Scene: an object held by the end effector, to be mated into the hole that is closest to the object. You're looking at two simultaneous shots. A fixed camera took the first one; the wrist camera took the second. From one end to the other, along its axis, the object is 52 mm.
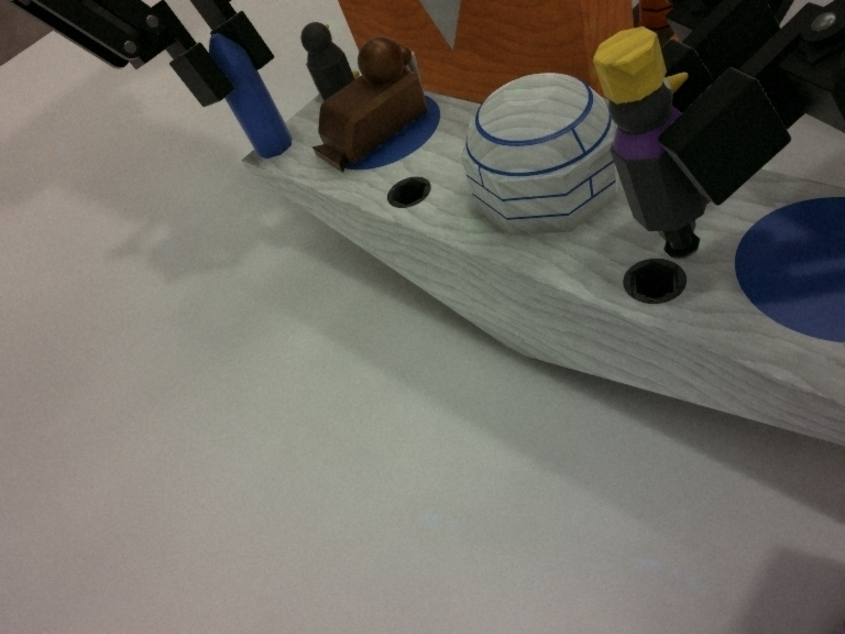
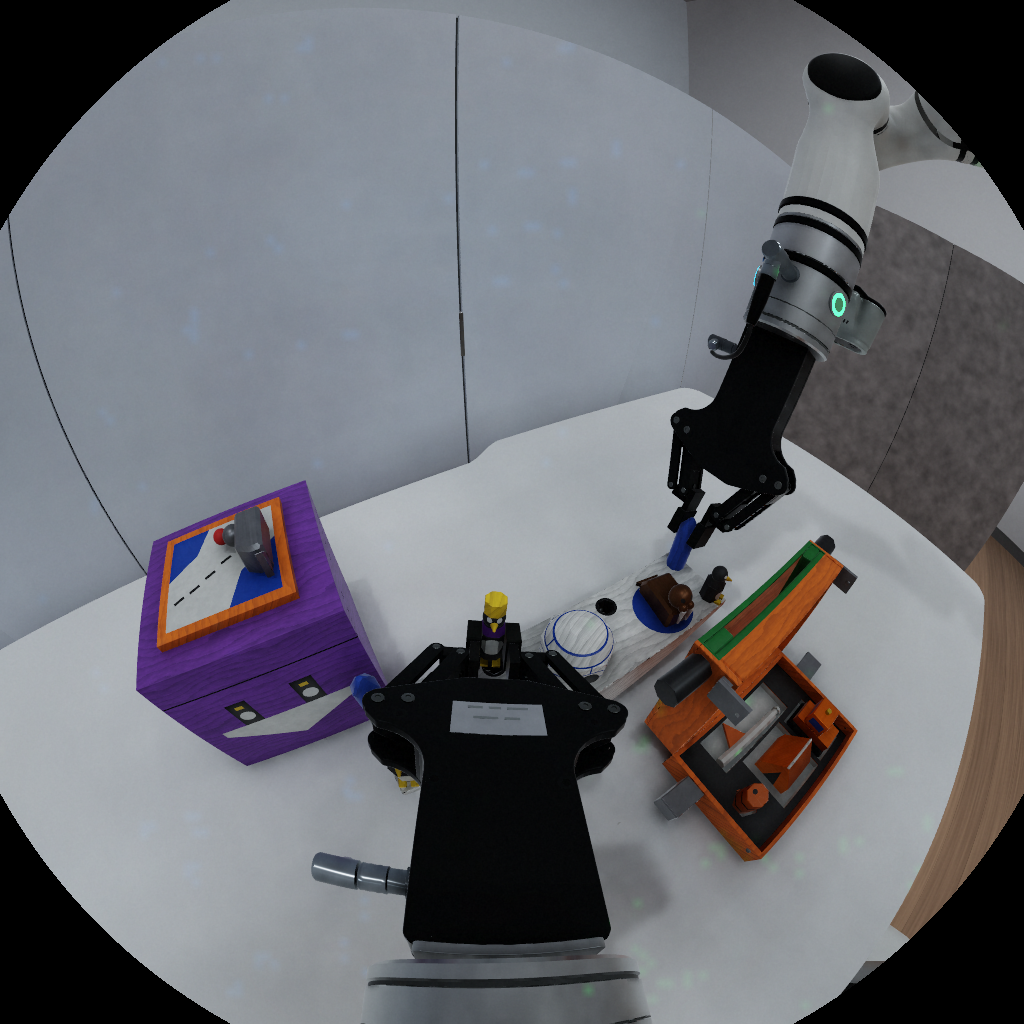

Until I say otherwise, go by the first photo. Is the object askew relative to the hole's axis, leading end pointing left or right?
right
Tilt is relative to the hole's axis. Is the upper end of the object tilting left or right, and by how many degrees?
Left, 11.4 degrees
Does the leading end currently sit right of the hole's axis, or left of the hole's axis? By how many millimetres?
right, 6.3 mm
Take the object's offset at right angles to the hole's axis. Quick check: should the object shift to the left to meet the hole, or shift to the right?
It should shift to the left.
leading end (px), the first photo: (683, 251)
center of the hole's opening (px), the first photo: (654, 280)
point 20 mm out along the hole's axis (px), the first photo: (652, 218)
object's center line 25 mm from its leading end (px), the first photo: (658, 165)
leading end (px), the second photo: (488, 667)
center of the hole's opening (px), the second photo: (494, 665)
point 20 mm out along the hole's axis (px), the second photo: (492, 648)
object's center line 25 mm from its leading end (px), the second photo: (491, 637)
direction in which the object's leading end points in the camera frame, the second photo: [-0.11, 0.85, 0.51]
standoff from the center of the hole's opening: 8.9 mm
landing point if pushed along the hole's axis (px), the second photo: (488, 674)
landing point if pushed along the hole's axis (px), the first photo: (683, 278)
